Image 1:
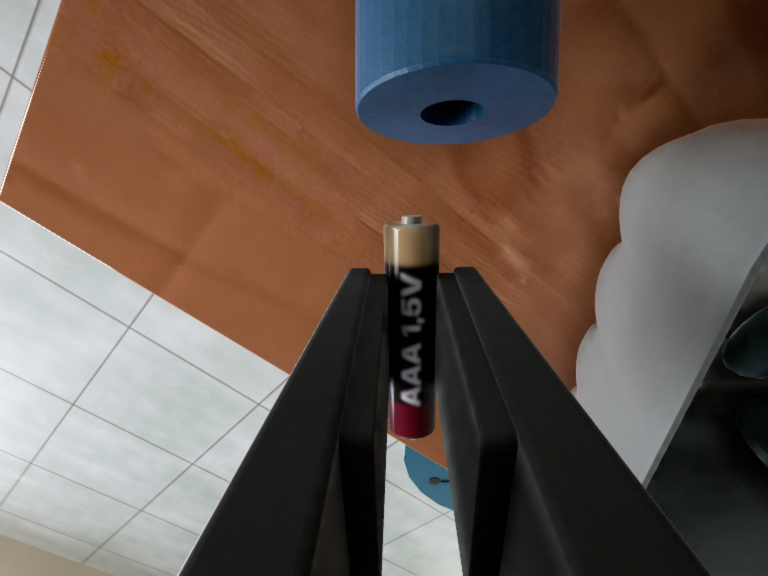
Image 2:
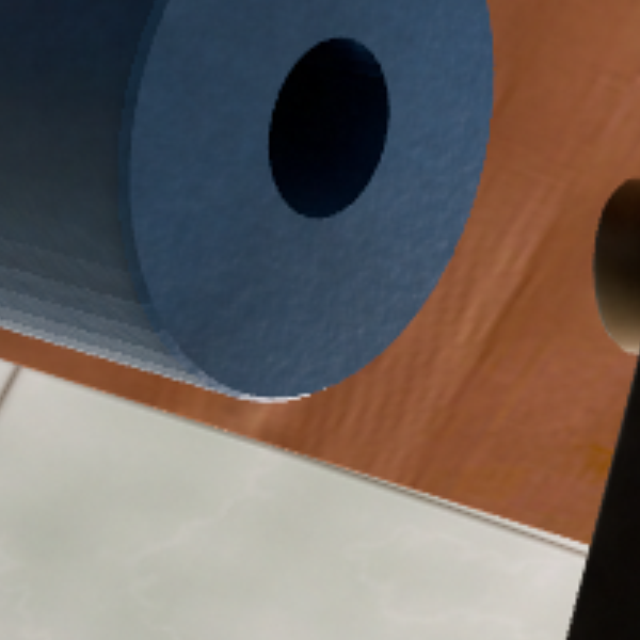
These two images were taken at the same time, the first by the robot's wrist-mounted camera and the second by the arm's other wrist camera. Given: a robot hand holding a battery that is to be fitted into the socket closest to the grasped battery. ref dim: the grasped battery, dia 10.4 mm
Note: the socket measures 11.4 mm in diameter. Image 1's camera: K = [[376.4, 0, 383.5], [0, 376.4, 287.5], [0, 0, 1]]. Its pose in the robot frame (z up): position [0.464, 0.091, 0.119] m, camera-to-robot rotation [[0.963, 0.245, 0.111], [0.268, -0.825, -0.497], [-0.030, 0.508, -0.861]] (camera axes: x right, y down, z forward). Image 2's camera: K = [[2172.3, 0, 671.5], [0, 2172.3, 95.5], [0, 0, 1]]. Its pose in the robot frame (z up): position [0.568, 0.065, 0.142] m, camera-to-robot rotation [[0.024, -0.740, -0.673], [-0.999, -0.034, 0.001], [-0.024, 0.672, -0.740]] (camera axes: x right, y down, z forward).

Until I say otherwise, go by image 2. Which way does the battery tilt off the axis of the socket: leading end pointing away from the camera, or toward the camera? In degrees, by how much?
toward, 7°
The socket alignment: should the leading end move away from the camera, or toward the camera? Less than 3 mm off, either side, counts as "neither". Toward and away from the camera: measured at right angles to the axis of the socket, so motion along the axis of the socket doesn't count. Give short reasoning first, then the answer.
Image 2: leading end at (605, 264), socket at (331, 128)
Image 1: leading end at (411, 215), socket at (452, 114)
Let g be the gap along the axis, d the offset away from image 2's camera, and s the offset downward in image 2
s ≈ 4.5 mm
In image 2 it looks 17.5 mm out along the axis: 0.78 g + 0.63 d - 0.01 s = 17.5
In image 1 it looks -6.9 mm across the axis (right is positive): -0.87 d - 0.49 s = -6.9
Solving: g = 18.1 mm, d = 5.4 mm
=> toward
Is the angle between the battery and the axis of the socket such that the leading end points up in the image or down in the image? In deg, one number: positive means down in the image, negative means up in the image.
11
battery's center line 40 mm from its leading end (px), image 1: (411, 406)
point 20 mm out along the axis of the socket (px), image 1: (450, 226)
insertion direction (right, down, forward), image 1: [0.01, -1.00, -0.06]
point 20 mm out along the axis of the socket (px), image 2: (600, 184)
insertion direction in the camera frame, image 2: [-0.85, -0.15, 0.50]
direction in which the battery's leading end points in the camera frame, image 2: [-0.93, 0.02, 0.37]
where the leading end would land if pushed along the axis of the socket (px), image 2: (367, 209)
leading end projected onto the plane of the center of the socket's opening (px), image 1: (412, 113)
